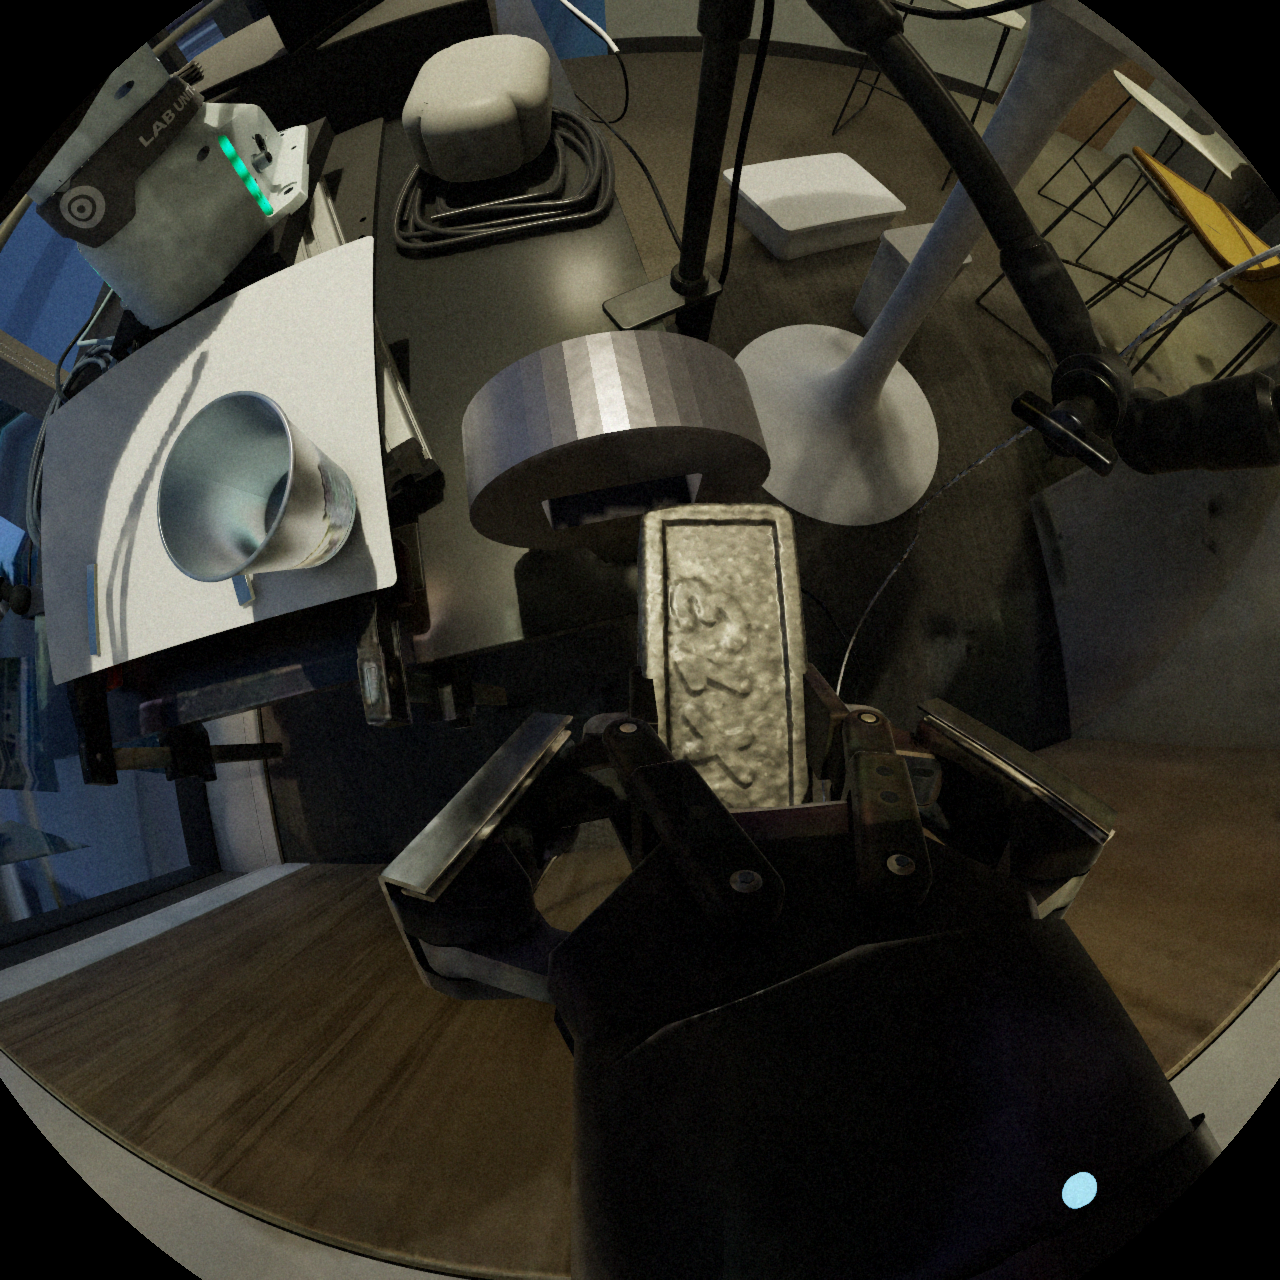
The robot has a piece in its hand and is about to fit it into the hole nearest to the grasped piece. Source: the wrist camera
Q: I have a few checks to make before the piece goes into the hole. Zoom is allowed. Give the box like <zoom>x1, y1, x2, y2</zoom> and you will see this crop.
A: <zoom>420, 410, 920, 910</zoom>
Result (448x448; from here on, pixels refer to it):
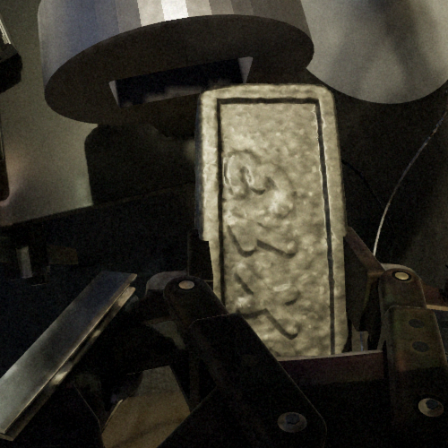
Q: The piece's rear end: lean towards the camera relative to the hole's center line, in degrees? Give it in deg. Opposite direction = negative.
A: 6.4
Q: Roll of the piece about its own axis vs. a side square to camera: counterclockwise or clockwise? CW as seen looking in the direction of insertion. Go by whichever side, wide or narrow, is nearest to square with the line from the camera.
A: clockwise
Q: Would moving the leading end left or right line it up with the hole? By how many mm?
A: 30 mm left
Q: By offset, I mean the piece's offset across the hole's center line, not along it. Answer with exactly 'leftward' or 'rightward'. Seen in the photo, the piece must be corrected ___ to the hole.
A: leftward
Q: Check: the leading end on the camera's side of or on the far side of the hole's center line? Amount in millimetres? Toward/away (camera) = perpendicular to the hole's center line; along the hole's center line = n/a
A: 0 mm
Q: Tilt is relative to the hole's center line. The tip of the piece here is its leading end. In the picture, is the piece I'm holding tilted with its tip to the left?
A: No
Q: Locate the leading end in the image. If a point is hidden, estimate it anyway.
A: (261, 95)
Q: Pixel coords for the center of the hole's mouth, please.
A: (181, 83)
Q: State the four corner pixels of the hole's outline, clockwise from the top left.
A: (105, 81), (254, 56), (244, 85), (119, 107)
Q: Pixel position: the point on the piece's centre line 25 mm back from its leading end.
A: (265, 157)
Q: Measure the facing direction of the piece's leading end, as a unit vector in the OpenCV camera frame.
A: [-0.02, -0.98, 0.18]
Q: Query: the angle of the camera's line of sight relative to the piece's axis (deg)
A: 66.5
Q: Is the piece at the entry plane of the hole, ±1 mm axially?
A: no
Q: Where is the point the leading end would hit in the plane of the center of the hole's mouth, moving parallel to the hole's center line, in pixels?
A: (254, 67)
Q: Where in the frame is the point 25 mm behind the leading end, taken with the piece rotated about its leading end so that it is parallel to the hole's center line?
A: (275, 158)
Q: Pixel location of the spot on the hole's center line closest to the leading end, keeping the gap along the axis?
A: (186, 111)
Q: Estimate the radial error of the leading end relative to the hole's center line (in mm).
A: 30
